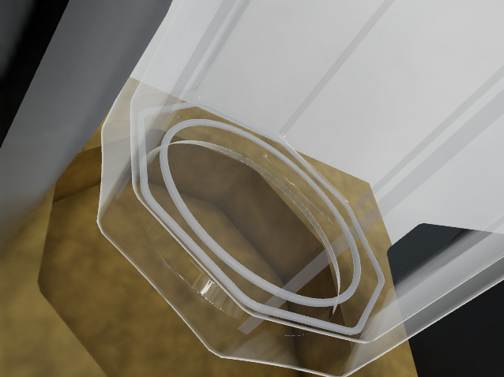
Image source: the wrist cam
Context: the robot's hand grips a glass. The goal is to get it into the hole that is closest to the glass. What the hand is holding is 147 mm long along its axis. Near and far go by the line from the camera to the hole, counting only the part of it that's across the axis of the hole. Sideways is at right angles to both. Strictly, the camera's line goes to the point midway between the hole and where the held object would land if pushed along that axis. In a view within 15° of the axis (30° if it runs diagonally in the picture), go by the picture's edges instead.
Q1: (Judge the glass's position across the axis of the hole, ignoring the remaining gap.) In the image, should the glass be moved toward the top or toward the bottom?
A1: Bottom

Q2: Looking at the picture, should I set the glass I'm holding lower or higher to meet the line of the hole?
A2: lower

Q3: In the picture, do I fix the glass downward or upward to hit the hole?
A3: Fix it downward in the picture.

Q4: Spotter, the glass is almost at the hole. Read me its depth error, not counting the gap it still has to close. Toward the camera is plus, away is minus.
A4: -5.6 mm

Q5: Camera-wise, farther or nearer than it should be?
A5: Farther

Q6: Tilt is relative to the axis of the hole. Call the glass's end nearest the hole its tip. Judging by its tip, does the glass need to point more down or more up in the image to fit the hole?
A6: up

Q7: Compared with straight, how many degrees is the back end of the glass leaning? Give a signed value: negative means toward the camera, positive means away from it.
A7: +7°

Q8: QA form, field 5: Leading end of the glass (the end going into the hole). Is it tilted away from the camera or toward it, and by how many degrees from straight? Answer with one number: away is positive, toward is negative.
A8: -7°

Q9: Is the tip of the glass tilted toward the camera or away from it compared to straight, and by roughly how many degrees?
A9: Toward the camera, 7°
